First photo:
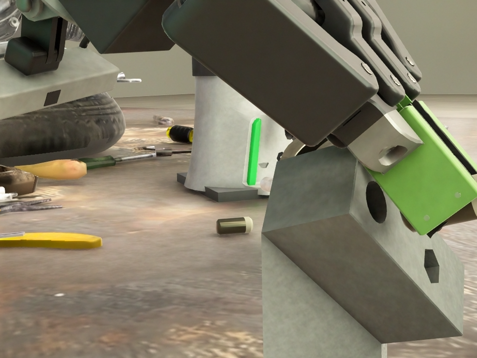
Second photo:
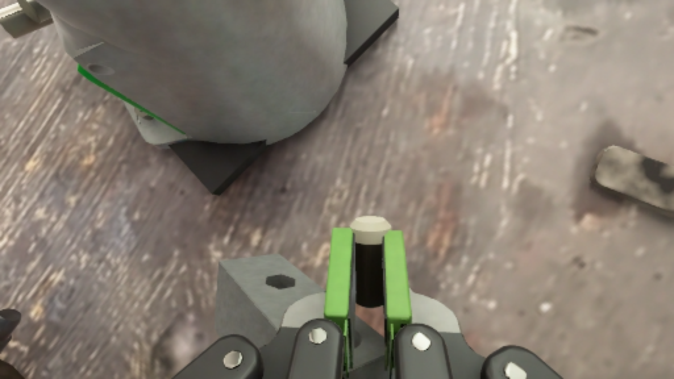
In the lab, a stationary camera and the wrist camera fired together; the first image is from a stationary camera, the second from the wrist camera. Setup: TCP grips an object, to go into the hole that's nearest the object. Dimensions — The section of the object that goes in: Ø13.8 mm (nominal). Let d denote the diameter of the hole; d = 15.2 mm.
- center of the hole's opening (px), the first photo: [376, 202]
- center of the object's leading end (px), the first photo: [404, 212]
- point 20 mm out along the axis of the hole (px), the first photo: [429, 190]
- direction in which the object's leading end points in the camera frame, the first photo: [-0.86, 0.23, 0.45]
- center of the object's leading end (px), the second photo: [370, 301]
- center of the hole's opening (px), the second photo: [340, 336]
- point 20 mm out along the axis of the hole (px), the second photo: [347, 283]
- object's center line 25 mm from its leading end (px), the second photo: [370, 232]
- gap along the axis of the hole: 12.6 mm
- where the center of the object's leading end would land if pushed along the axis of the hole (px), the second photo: [365, 333]
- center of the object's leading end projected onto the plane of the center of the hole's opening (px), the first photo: [370, 220]

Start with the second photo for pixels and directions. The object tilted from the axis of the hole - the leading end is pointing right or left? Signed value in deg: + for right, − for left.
8

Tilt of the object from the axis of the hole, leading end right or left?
right

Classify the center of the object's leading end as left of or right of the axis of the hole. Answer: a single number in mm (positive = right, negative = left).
8.7

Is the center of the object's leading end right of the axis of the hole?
yes

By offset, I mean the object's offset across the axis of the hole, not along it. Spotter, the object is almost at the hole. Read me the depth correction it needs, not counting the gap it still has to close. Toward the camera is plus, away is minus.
+4.5 mm

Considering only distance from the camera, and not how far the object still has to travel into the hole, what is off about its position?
It is too far from the camera
